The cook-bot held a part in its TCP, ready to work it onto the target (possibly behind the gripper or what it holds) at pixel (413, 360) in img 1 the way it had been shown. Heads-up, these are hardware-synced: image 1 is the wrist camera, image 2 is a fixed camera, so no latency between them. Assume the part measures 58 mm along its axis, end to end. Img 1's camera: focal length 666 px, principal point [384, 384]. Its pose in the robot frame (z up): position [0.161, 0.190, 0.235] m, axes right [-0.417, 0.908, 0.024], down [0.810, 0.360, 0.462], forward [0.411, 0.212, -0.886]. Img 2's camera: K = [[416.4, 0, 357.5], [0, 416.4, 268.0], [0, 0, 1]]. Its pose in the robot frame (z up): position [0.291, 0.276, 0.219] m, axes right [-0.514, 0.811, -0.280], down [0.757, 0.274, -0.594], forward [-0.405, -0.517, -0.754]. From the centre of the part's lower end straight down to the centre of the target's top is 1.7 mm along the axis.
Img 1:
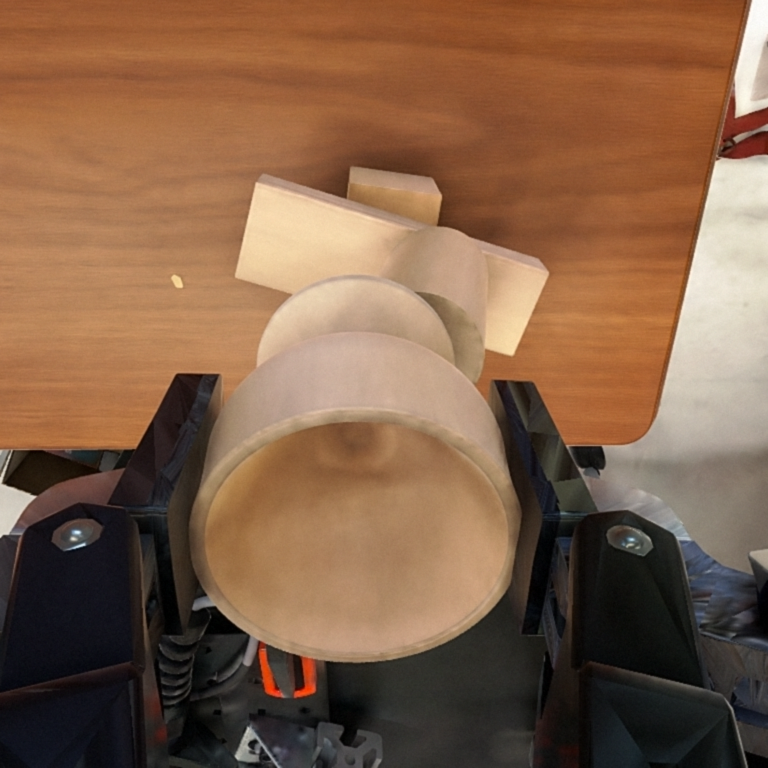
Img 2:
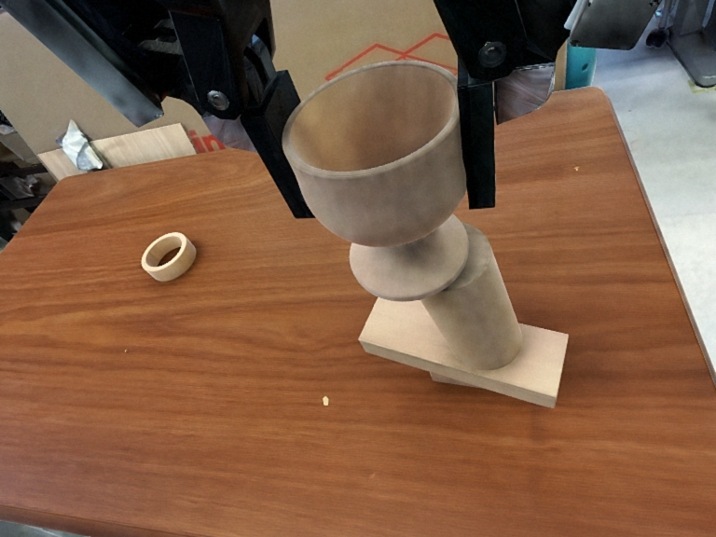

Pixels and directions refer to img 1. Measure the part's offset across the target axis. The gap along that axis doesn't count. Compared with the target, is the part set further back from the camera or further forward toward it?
Further forward
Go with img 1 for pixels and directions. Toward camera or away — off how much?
0.7 mm toward the camera.
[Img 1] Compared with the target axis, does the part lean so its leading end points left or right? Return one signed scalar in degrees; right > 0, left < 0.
-1
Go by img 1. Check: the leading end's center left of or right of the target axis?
left
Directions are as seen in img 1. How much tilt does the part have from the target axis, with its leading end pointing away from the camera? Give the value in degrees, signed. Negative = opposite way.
-1
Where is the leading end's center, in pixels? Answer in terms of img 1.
[356, 364]
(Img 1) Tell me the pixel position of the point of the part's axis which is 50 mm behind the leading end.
[358, 516]
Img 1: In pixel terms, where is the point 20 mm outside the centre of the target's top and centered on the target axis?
[419, 405]
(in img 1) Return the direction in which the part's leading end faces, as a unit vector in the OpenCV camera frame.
[-0.04, -0.48, 0.88]
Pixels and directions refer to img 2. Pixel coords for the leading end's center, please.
[408, 253]
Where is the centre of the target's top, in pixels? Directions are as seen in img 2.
[444, 253]
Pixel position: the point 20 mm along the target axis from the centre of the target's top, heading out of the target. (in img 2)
[436, 213]
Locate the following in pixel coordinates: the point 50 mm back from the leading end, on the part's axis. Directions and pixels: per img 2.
[375, 137]
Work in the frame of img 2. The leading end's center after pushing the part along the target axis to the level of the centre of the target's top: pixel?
[409, 256]
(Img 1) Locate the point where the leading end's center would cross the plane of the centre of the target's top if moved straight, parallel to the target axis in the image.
[356, 360]
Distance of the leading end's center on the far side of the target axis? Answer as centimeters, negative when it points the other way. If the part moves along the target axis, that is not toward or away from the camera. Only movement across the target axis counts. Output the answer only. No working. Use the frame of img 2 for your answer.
0.27
